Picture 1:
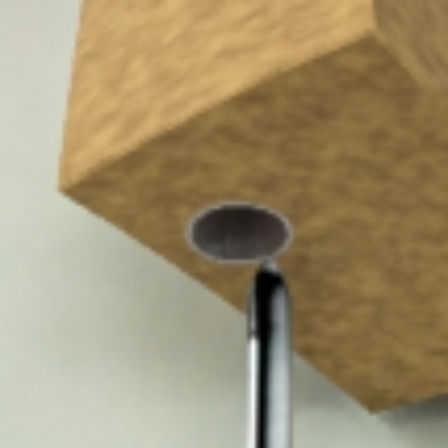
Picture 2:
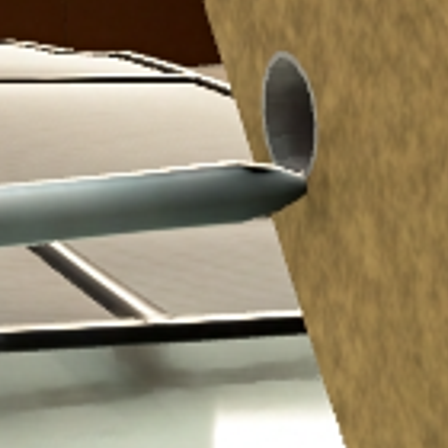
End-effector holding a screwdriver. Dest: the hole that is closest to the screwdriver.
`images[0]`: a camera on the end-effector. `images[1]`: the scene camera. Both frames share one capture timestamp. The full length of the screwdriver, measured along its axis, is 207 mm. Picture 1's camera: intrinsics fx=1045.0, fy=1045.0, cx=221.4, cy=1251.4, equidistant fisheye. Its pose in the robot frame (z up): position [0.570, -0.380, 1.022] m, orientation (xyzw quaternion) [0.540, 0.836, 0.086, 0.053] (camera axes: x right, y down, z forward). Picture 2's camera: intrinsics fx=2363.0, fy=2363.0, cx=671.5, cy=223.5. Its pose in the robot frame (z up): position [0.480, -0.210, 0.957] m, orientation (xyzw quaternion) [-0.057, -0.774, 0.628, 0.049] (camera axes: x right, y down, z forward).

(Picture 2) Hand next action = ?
Move the screwdriver 6 mm up in the image and 2 mm farther from the camera. Then slide it straight in.
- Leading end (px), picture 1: (269, 263)
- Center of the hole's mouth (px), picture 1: (239, 233)
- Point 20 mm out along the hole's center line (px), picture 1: (240, 354)
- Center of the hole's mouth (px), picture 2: (289, 117)
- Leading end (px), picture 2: (305, 185)
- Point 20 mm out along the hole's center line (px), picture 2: (65, 137)
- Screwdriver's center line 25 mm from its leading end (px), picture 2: (17, 212)
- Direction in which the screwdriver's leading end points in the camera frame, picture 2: [0.86, -0.10, 0.51]
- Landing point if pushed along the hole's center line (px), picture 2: (307, 185)
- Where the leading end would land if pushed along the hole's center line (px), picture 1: (269, 262)
